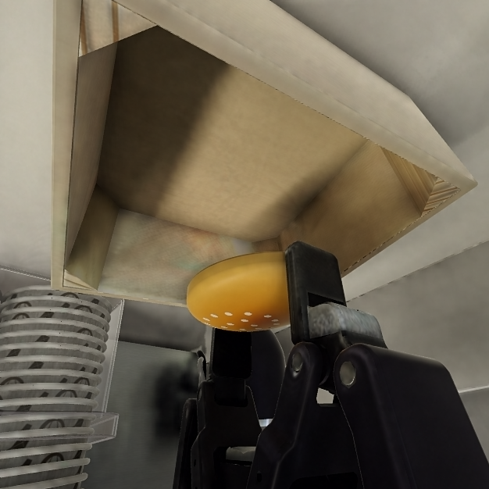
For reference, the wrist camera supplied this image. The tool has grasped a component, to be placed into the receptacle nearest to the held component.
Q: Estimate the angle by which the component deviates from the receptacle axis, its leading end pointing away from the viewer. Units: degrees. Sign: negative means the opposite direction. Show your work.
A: If it were straight, the component would be seen about 62° from end-on
It's seen about 66° from end-on
Its rear end leans 66 - 62 = 4° away from the viewer, so its leading end points toward the viewer
Final answer: -4
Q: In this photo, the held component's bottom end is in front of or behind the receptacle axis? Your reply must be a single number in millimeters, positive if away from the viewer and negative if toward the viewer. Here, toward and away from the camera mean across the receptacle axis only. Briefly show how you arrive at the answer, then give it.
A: Leading end at (258, 285), receptacle at (236, 244)
Gap along the axis ≈ 6.0 mm
Pushed straight in, it lands at (257, 274)
Its miss has a component of 32.2 px away from the viewer
Scale that way ≈ 1.18 px/mm
Offset = 32.2 / 1.18 = 27.3 mm
Final answer: 27.3
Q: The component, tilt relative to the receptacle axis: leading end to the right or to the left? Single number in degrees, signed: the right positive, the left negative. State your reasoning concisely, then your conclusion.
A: Leading end at (258, 285)
10 mm back along its center line: (261, 305)
If it were straight, that would be at (261, 304)
The difference has a component of 0.2 px to the right
At about 2.13 px/mm, that's 0.2 / 2.13 = 0.1 mm
Its rear end leans asin(0.1 / 10) = 1° that way, so its leading end points to the left
Final answer: -1
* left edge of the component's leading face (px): (189, 293)
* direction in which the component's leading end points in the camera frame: [-0.10, -0.85, 0.51]
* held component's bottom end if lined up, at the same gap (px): (237, 256)
